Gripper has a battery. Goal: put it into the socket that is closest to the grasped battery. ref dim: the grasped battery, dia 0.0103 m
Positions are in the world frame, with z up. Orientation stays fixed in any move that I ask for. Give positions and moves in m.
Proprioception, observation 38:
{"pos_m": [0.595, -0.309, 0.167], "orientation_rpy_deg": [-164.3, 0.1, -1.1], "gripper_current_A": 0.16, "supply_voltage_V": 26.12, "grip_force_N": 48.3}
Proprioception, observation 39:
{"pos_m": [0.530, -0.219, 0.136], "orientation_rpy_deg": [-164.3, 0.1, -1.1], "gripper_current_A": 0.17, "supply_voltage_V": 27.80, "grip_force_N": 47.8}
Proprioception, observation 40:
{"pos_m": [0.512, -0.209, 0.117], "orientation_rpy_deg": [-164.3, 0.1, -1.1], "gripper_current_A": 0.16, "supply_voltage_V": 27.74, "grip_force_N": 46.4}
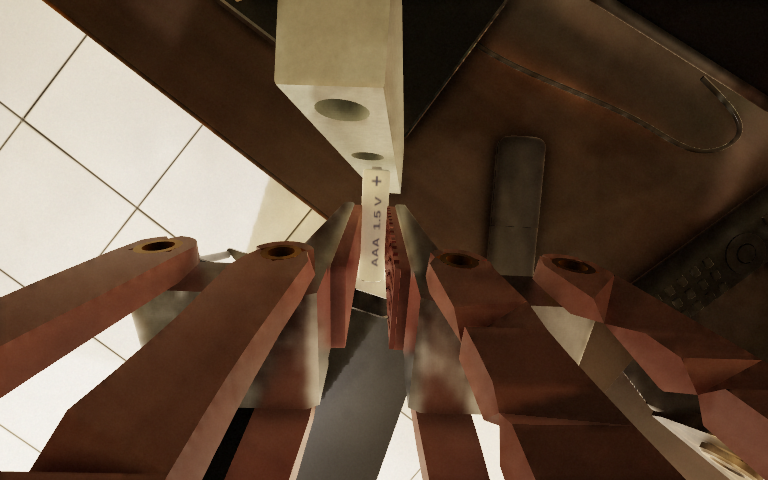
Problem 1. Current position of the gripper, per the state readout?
[0.512, -0.209, 0.117]
